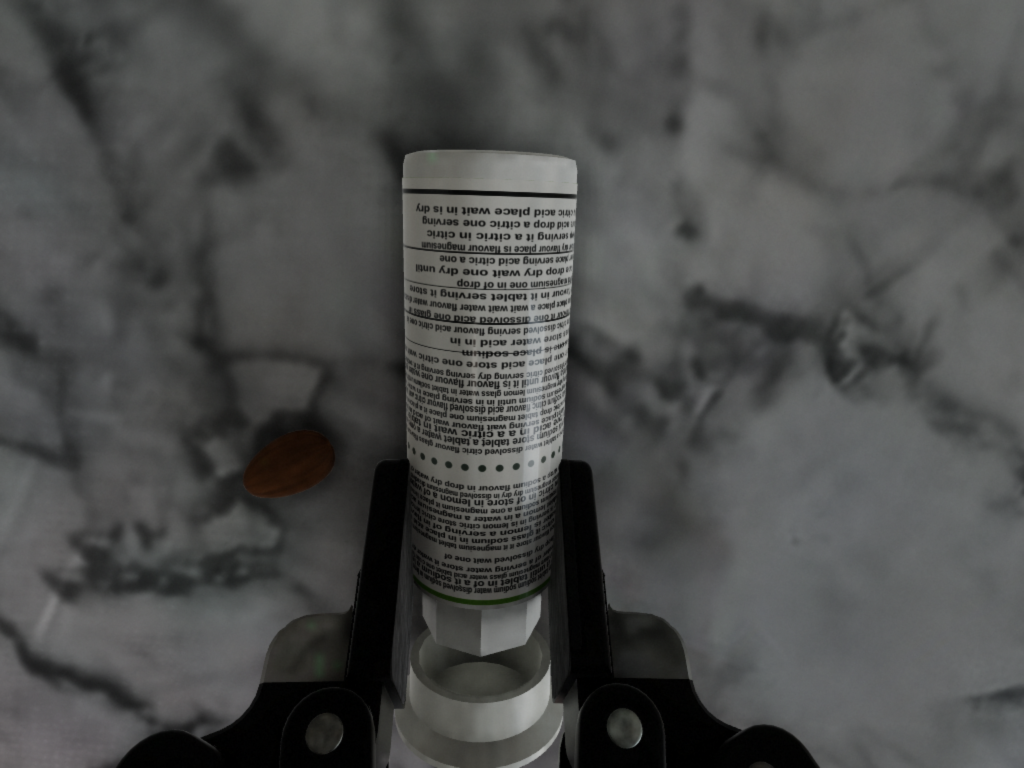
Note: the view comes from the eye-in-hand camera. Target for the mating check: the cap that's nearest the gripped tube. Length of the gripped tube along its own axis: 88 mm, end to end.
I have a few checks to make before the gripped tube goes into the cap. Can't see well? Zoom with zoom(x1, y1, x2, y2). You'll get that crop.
zoom(150, 70, 780, 700)
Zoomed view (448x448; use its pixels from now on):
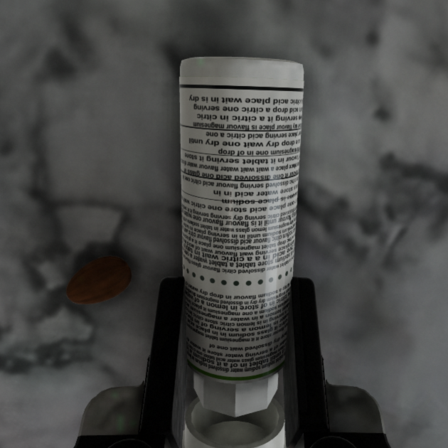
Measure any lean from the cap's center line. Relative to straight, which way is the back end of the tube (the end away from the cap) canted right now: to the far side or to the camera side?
Camera side
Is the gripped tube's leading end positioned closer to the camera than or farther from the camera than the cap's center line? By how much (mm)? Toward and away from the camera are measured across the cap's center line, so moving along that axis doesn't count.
Farther, 0.5 mm
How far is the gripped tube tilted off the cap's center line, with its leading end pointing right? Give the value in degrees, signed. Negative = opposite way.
0
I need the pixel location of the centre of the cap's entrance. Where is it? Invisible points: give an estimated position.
(235, 414)
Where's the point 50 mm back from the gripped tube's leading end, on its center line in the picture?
(239, 220)
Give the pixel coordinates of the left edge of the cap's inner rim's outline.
(191, 414)
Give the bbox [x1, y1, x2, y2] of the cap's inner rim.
[191, 389, 278, 445]
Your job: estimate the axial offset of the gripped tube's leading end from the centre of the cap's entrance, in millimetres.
8.1 mm
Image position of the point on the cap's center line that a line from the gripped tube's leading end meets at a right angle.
(235, 389)
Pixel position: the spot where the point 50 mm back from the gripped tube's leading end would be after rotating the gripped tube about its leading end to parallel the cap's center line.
(240, 217)
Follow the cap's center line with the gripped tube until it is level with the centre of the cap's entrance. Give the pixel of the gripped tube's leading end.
(235, 413)
